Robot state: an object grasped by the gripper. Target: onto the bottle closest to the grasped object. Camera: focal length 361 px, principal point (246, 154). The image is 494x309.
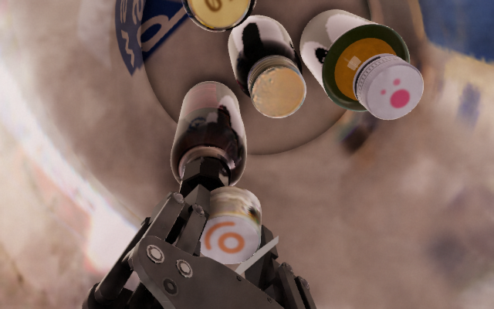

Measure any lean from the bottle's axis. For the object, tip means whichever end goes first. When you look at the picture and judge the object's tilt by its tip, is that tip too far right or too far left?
The tip is too far right.

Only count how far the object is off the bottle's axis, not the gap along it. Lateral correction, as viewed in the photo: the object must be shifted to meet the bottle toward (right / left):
Left

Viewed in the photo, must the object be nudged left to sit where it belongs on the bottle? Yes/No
Yes

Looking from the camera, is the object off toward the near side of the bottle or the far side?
Far side

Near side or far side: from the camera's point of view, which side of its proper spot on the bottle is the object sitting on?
Far side

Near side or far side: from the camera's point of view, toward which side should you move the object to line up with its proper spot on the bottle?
Near side
